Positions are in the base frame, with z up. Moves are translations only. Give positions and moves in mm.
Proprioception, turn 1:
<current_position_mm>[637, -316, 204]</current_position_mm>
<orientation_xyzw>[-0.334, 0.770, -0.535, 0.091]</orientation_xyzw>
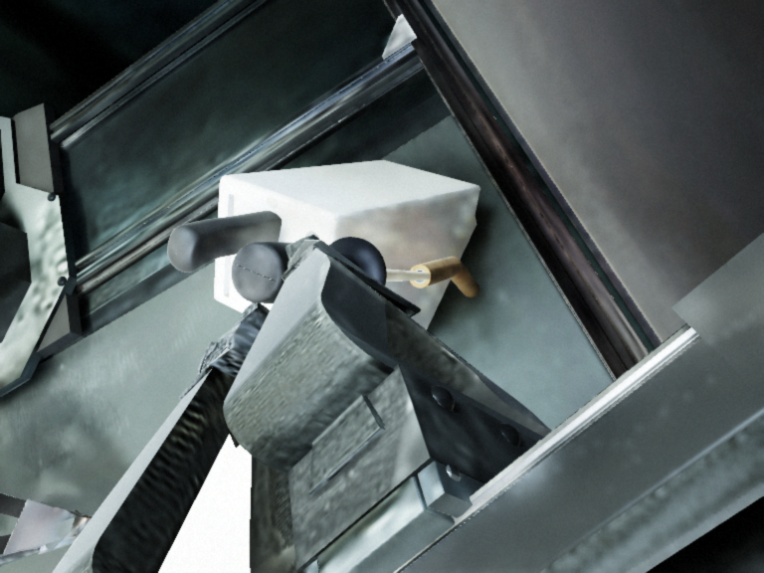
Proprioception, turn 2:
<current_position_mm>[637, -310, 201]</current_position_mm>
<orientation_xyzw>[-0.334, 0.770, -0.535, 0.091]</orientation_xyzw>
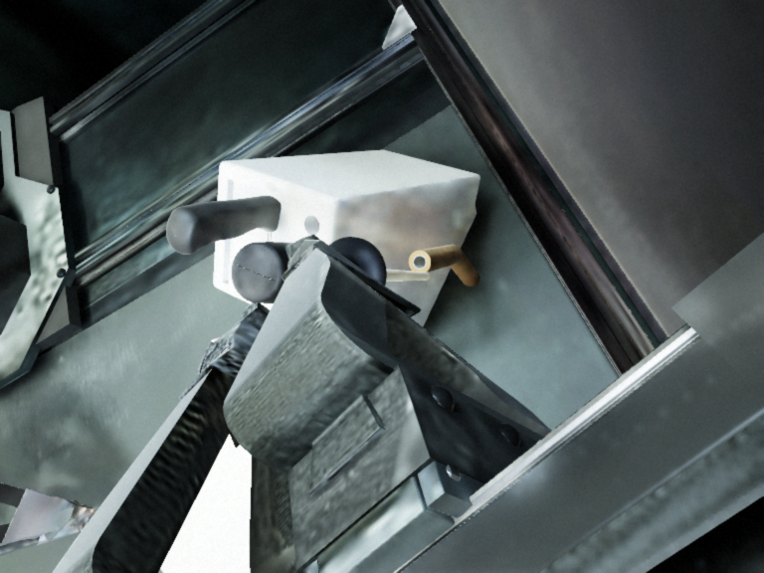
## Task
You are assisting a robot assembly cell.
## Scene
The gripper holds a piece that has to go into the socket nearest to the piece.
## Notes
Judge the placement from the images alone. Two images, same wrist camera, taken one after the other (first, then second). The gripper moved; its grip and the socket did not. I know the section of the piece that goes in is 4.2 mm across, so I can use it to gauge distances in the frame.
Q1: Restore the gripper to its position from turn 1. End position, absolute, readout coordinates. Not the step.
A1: [637, -316, 204]
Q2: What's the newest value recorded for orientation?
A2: [-0.334, 0.770, -0.535, 0.091]
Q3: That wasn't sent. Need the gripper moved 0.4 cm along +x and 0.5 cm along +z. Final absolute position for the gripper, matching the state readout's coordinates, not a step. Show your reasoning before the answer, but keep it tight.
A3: Now at [637, -310, 201]
Move by [4, 0, 5]
x: 637 + 4 = 641
y: -310 + 0 = -310
z: 201 + 5 = 206
Final answer: [641, -310, 206]
